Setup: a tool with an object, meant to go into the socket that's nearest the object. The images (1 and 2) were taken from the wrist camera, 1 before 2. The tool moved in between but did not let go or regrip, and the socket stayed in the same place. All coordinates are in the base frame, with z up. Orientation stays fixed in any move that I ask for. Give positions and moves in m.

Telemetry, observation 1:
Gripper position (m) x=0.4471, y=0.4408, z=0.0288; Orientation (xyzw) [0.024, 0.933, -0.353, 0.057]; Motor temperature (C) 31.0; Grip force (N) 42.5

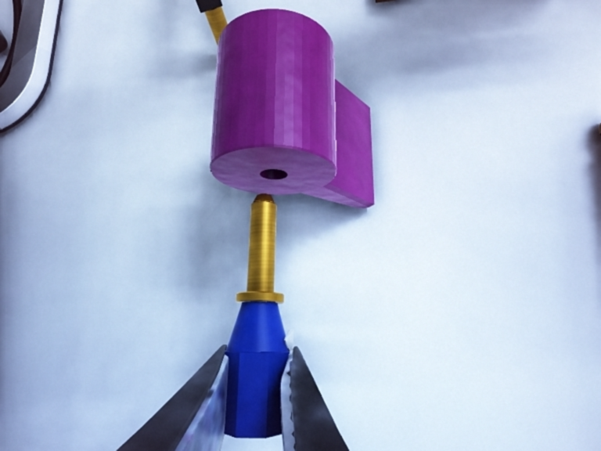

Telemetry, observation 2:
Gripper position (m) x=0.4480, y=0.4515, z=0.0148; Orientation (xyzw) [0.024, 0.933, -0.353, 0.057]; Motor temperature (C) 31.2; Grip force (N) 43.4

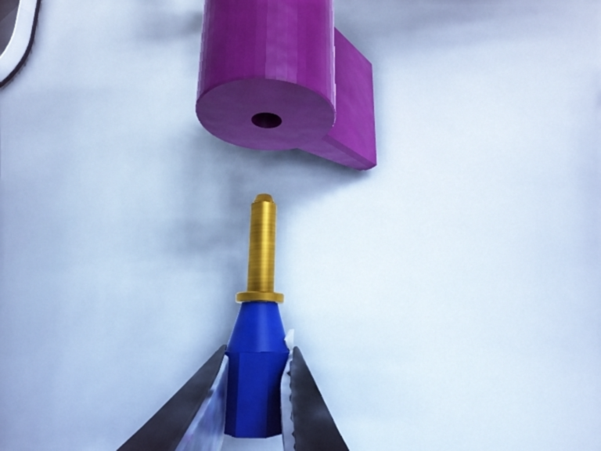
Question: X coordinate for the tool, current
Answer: 0.4480 m
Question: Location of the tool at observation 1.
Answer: x=0.4471, y=0.4408, z=0.0288
